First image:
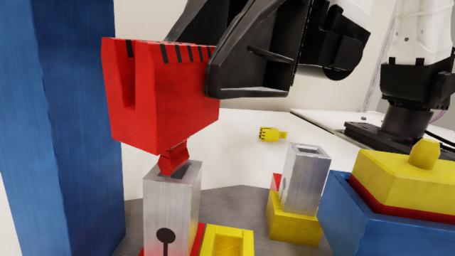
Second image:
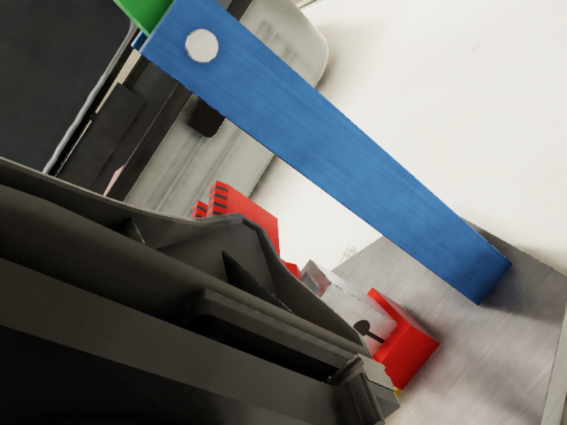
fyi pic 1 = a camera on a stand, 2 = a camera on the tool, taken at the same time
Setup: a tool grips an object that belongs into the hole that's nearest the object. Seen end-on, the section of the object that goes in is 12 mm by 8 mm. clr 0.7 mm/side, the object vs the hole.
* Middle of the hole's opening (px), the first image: (175, 168)
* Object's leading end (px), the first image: (174, 168)
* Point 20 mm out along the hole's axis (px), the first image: (177, 127)
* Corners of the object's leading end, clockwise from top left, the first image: (159, 173), (177, 160), (187, 164), (169, 177)
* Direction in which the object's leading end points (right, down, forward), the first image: [-0.09, 0.92, 0.39]
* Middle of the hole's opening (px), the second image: (305, 289)
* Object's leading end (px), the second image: (298, 284)
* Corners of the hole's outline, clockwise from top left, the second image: (306, 271), (319, 288), (304, 308), (291, 290)
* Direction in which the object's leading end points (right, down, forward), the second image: [0.75, 0.52, 0.41]
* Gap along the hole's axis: 2 mm
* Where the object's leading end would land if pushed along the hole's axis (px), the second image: (302, 286)
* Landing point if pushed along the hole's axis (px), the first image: (174, 172)

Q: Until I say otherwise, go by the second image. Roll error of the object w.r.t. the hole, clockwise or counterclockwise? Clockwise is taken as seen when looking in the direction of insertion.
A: Clockwise

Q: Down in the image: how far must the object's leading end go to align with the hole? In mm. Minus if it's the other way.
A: 1

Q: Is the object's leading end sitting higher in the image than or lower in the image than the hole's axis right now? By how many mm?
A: 1 mm higher

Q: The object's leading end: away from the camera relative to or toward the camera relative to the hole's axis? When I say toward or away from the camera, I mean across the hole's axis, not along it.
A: Away

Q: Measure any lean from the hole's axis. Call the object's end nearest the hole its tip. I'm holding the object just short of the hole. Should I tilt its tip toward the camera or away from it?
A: Away from the camera.

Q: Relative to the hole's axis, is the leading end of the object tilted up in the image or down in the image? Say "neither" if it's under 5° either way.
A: neither

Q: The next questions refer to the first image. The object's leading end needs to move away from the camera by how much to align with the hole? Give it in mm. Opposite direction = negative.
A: 3

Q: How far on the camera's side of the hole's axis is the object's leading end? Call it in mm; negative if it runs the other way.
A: 3

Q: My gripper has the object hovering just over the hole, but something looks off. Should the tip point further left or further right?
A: Further left.

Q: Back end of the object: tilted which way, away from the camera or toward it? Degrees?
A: Toward the camera, 5°
